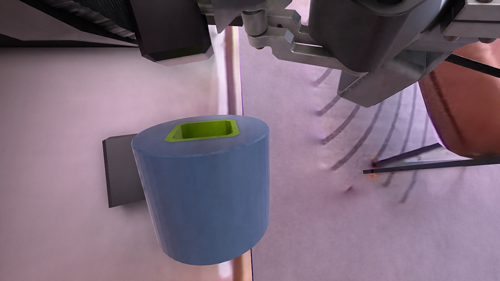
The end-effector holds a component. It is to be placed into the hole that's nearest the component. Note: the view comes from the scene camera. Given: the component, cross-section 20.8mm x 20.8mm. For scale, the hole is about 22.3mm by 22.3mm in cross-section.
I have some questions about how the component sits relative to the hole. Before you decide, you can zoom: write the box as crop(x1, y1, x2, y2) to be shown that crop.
crop(90, 0, 300, 210)
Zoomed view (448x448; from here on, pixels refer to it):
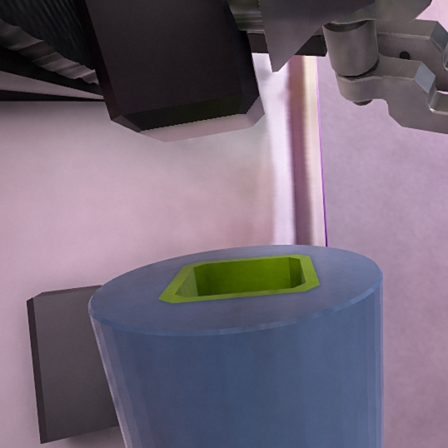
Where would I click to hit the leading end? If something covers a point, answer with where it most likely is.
(201, 129)
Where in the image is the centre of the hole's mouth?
(244, 274)
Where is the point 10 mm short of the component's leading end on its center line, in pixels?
(183, 60)
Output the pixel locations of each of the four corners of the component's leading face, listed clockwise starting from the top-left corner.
(114, 132), (258, 107), (264, 126), (157, 145)
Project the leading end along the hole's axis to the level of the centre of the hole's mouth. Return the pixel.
(223, 282)
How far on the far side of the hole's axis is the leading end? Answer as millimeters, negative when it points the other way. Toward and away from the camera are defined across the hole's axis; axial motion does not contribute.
-3.7
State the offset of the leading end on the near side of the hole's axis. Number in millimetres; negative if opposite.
3.7
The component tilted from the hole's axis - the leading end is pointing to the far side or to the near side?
near side
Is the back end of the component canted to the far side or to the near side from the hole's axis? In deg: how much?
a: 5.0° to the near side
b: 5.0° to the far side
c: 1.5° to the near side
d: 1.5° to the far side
b
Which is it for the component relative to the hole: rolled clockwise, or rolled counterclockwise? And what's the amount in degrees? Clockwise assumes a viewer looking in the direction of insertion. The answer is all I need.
1.0° clockwise
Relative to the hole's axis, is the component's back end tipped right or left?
left
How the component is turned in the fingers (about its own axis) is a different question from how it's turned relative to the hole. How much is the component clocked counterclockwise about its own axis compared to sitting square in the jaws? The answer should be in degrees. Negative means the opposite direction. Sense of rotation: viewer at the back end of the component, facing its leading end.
1.3
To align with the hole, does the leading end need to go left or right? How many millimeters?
4.0 mm right
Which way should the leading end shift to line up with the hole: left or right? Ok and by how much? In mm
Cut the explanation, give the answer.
4.0 mm right
